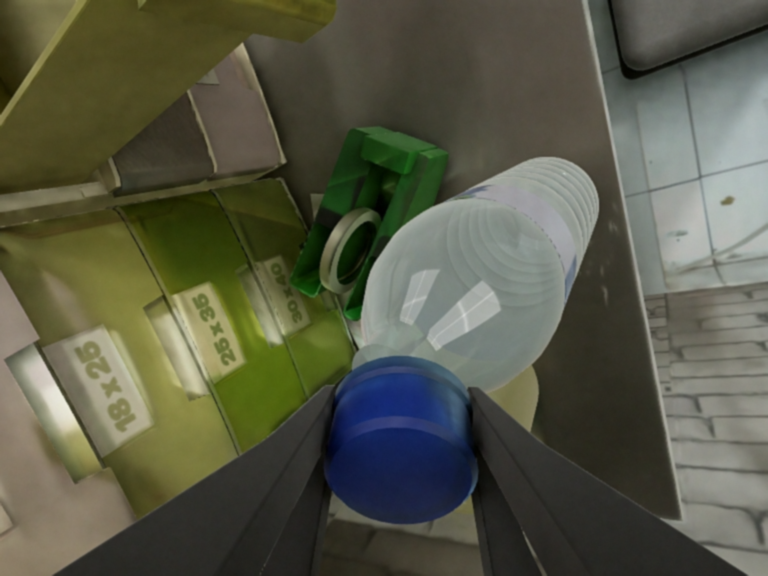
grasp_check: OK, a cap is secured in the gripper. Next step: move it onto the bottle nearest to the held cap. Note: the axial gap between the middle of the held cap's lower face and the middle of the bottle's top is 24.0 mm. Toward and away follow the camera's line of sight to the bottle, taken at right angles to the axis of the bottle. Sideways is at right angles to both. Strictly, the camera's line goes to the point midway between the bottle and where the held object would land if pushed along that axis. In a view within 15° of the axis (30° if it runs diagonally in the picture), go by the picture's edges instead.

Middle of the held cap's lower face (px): (401,411)
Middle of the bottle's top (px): (385,379)
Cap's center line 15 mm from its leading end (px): (400,460)
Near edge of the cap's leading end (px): (438,363)
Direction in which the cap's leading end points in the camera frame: [0.06, -0.46, 0.88]
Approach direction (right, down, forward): [0.48, -0.35, 0.80]
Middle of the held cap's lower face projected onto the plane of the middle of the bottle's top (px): (437,365)
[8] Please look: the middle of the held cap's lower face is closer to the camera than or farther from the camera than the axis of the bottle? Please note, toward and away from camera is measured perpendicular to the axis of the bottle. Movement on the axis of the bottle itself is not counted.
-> Closer
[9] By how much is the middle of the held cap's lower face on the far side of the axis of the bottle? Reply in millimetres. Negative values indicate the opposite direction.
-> -19
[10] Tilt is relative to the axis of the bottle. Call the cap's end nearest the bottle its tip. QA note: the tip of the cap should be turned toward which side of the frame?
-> Right
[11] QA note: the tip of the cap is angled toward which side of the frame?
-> Left
